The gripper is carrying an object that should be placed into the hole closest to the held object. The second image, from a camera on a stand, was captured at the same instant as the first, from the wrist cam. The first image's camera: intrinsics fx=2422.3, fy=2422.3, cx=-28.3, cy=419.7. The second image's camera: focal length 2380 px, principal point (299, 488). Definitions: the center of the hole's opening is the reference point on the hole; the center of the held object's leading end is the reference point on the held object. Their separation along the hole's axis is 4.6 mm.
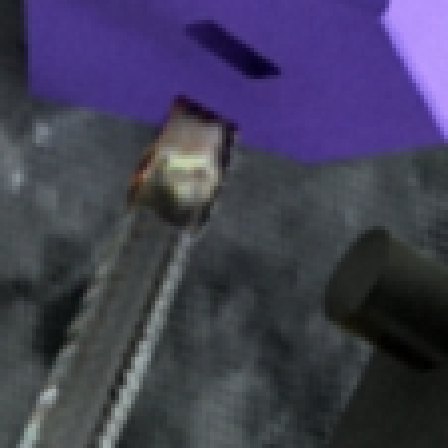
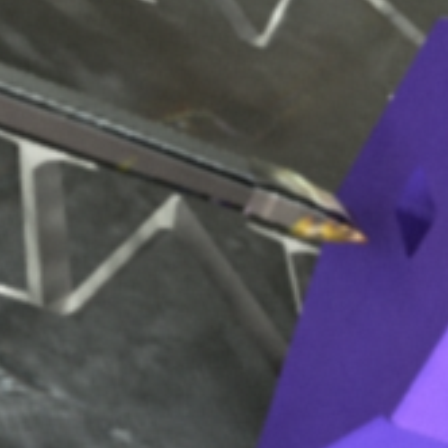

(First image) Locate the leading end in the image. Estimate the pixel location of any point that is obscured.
(209, 110)

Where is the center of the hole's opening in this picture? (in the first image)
(231, 50)

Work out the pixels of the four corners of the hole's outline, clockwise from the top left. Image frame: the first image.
(176, 27), (210, 19), (286, 73), (251, 80)

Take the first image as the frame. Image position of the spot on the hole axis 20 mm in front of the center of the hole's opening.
(141, 254)

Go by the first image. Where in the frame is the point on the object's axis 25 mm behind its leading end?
(100, 368)

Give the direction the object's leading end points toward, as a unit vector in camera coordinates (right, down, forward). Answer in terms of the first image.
[0.39, -0.90, 0.21]

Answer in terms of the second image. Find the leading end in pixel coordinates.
(357, 226)

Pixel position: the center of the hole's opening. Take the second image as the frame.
(415, 210)

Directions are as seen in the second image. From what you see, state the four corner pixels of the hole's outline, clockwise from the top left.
(421, 160), (437, 215), (409, 262), (393, 206)

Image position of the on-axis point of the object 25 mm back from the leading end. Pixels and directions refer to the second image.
(92, 129)

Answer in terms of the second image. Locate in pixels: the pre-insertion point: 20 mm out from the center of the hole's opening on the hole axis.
(208, 131)

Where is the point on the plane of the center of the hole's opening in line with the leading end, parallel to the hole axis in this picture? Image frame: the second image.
(404, 244)

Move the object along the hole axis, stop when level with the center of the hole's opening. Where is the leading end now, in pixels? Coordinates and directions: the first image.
(229, 64)

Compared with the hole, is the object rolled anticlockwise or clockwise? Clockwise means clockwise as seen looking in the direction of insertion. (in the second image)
anticlockwise

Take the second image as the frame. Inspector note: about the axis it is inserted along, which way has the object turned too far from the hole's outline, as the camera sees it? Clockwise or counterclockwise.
counterclockwise

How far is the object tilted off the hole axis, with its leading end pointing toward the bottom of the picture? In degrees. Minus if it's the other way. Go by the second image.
-1

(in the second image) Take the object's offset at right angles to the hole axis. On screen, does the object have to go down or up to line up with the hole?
Up

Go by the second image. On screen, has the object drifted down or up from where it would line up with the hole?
Down

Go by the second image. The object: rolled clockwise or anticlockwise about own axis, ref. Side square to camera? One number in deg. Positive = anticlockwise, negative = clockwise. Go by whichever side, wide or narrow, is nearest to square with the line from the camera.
-17
